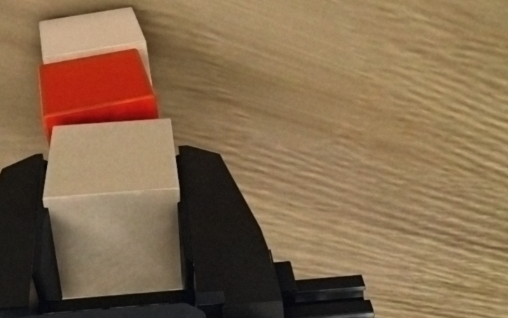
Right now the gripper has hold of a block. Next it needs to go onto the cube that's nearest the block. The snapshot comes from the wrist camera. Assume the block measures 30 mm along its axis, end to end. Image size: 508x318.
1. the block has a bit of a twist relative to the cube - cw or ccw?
cw

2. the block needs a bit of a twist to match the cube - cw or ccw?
ccw

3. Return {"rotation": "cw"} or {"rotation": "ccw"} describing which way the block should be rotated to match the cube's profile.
{"rotation": "ccw"}

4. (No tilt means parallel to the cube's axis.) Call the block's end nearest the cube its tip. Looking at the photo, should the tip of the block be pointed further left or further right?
It should be pointed further left.

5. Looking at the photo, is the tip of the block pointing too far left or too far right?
It's pointing too far right.

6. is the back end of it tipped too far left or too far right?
left

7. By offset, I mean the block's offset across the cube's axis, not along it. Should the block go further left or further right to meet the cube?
left

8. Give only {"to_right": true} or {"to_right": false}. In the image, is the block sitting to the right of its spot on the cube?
{"to_right": true}

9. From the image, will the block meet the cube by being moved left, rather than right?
Yes

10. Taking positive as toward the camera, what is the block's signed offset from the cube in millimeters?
-2.0 mm
